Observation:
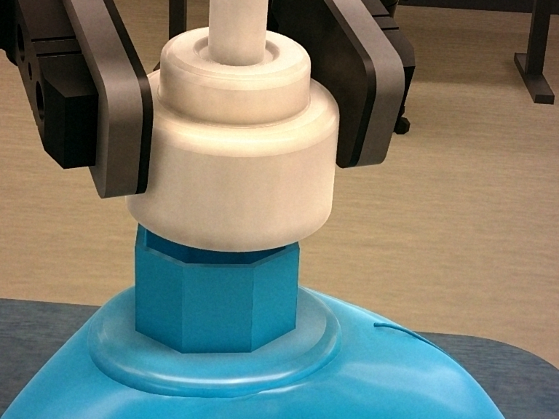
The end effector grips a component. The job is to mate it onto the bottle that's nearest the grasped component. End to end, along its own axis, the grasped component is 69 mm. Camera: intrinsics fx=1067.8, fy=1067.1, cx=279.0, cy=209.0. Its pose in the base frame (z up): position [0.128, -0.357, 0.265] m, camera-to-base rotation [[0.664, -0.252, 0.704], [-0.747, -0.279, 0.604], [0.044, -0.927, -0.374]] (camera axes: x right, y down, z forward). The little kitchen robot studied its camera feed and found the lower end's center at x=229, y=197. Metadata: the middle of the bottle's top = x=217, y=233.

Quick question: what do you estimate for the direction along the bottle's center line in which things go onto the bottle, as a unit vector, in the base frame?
[0.00, 0.00, -1.00]
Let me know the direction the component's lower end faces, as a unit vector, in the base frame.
[0.09, 0.11, -0.99]
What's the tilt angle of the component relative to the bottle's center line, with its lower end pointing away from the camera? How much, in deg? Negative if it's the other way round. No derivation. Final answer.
8.0
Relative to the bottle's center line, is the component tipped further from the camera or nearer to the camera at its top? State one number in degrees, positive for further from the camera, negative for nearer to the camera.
-8.0
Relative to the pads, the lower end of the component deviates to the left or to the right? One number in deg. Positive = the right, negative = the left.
0.1
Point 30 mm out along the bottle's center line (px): x=221, y=65
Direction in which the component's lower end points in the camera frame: [-0.07, 0.86, 0.50]
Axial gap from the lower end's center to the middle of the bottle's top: 6.9 mm
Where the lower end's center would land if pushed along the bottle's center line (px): x=228, y=233
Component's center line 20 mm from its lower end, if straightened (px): x=232, y=84
